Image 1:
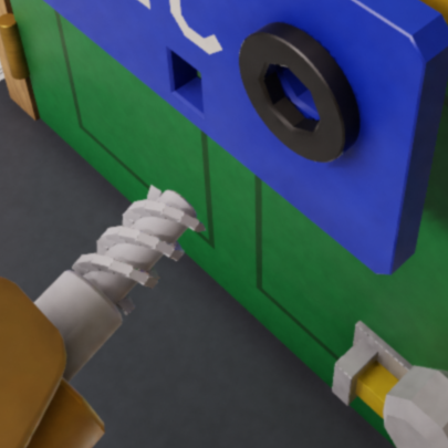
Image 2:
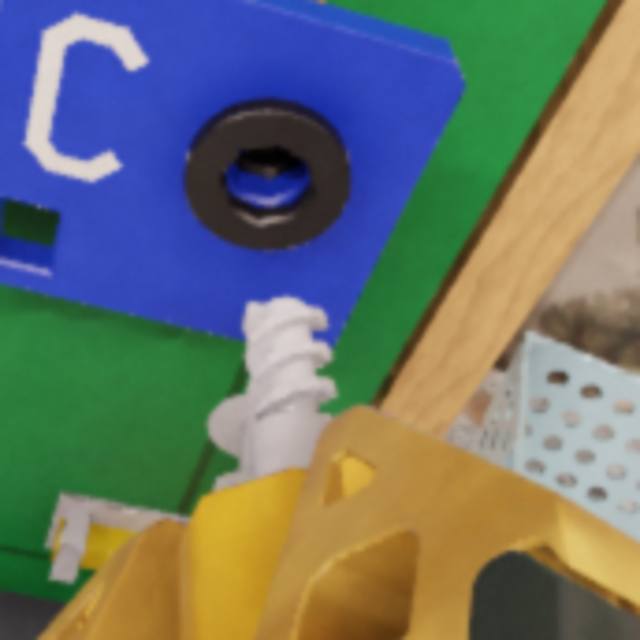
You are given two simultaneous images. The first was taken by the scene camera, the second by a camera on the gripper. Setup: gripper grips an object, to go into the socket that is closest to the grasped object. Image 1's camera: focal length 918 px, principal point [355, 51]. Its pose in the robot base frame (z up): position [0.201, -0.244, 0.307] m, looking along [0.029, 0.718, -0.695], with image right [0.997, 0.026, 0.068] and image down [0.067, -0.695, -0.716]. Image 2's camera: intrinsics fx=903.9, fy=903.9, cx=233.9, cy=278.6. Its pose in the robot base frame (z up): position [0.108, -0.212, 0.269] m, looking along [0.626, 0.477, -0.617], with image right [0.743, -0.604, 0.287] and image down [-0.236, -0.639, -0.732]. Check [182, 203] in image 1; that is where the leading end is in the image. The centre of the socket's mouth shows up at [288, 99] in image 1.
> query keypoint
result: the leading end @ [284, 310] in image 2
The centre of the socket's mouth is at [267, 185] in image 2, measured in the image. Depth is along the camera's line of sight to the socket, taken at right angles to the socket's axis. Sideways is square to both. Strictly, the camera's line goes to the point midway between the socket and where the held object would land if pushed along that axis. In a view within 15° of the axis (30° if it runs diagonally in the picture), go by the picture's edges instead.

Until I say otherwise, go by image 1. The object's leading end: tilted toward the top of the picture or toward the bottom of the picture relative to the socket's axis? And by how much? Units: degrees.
up, 10°
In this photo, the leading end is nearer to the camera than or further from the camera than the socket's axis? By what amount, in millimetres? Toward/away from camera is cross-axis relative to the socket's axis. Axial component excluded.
nearer, 0.2 mm
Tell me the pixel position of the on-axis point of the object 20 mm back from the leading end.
[79, 311]
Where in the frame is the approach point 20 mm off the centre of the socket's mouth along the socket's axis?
[191, 169]
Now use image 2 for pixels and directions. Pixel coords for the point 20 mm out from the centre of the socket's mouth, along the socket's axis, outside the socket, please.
[266, 274]
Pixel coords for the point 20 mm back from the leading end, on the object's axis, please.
[297, 454]
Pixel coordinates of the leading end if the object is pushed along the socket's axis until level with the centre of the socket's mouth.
[282, 199]
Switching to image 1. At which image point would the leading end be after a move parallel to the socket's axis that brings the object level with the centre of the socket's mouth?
[301, 116]
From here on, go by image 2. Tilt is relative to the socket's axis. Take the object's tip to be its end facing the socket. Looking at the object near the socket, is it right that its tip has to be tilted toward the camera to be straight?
No
